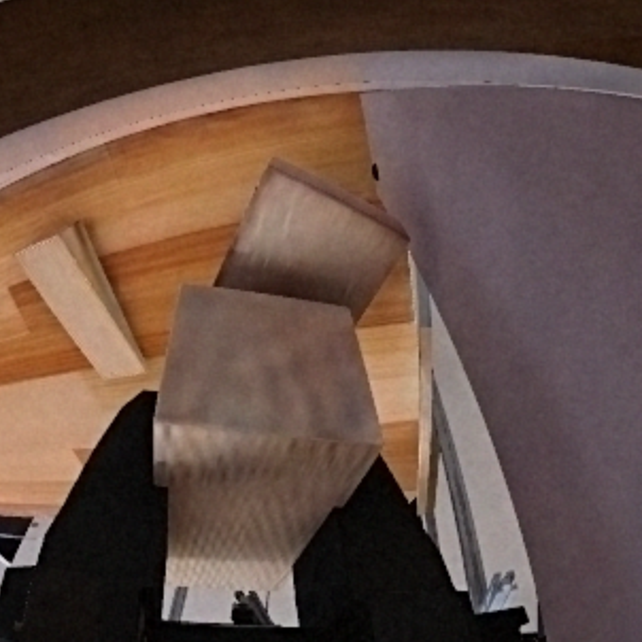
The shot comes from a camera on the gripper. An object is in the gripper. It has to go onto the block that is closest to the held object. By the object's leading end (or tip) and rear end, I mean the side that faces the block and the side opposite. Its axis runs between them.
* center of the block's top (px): (242, 384)
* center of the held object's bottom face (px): (239, 411)
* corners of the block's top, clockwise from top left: (265, 164), (413, 240), (230, 510), (137, 474)
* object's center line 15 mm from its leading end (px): (238, 471)
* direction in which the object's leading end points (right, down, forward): [-0.02, -0.74, 0.67]
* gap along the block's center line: 7.1 mm
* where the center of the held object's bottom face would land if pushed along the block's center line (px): (244, 391)

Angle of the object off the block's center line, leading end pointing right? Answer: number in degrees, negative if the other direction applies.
-9.6

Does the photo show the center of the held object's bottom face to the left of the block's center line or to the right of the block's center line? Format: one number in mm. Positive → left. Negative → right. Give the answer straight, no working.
-0.9

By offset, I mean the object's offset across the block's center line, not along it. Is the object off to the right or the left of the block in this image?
The right

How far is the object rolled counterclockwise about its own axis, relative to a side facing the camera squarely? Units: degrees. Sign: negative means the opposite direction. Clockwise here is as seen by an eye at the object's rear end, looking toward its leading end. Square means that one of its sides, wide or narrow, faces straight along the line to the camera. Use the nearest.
-8.0

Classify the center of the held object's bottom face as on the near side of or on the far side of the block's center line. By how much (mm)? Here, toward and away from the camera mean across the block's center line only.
1.6 mm to the far side

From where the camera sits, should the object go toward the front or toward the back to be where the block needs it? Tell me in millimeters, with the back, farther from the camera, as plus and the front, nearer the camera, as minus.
-1.6 mm

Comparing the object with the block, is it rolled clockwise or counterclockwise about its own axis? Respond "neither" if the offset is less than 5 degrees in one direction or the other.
counterclockwise

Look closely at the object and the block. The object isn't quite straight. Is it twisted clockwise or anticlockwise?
anticlockwise

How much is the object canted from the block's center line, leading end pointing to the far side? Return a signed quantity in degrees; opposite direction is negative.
-6.9

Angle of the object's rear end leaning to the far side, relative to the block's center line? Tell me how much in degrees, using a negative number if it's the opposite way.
6.9
